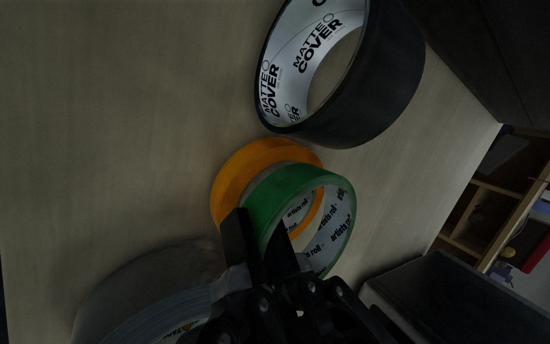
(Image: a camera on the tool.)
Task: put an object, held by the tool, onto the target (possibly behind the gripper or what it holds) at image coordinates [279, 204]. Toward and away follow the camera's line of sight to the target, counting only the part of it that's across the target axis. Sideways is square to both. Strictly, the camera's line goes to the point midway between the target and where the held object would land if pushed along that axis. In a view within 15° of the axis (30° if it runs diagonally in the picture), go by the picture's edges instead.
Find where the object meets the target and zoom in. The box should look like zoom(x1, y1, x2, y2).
zoom(70, 70, 330, 330)
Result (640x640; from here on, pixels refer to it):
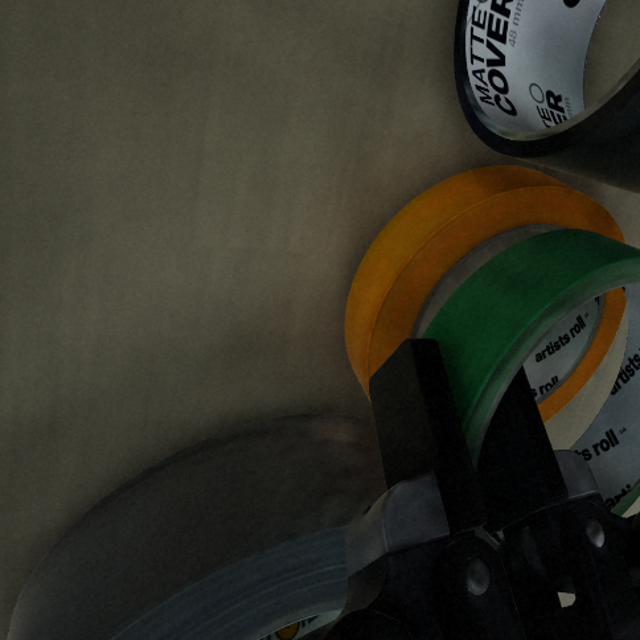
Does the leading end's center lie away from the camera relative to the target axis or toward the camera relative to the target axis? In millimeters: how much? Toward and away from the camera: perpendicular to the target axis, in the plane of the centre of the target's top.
11 mm toward
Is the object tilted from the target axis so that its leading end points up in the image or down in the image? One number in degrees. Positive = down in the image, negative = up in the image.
+6.0
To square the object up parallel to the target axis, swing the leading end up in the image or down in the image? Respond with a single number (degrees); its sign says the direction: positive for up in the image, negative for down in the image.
+6.0
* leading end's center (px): (537, 375)
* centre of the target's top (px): (516, 331)
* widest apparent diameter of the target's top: 311 px
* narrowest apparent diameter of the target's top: 216 px
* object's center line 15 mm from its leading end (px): (572, 402)
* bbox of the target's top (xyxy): [364, 184, 631, 456]
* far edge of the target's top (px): (578, 394)
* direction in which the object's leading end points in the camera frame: [-0.58, -0.31, 0.75]
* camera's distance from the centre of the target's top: 18.4 cm
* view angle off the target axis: 47.1°
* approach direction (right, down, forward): [-0.52, -0.39, 0.76]
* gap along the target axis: 29 mm
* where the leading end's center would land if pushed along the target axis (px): (489, 327)
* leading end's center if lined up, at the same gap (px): (565, 378)
